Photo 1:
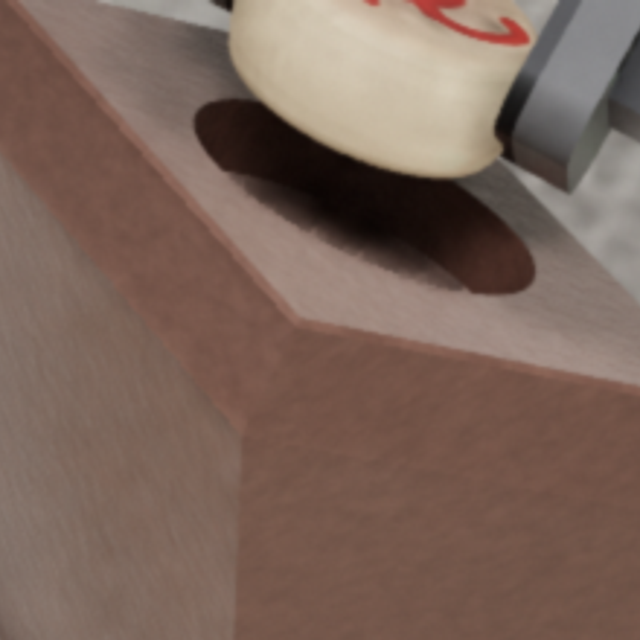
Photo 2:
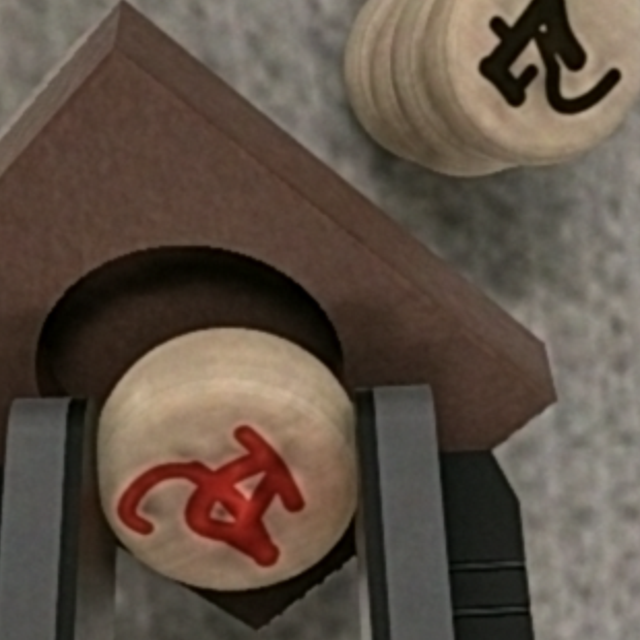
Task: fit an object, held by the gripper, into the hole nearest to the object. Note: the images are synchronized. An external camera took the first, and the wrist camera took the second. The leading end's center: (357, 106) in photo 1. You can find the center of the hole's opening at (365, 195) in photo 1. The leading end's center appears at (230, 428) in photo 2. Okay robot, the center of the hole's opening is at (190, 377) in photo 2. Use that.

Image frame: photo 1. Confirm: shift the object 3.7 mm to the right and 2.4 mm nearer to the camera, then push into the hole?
No. Swing the object's rear end 5 degrees further from the camera, pivoting on its leading end. Then make that move, and push it straight in.
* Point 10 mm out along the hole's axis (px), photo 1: (417, 88)
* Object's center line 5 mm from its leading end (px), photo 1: (382, 53)
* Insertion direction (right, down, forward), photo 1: [-0.42, 0.83, 0.36]
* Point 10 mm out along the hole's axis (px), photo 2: (185, 442)
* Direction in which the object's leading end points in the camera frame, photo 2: [0.00, -0.60, 0.80]
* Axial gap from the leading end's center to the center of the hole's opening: 5.7 mm
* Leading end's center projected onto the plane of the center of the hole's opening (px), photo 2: (232, 391)
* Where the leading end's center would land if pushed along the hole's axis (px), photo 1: (328, 167)
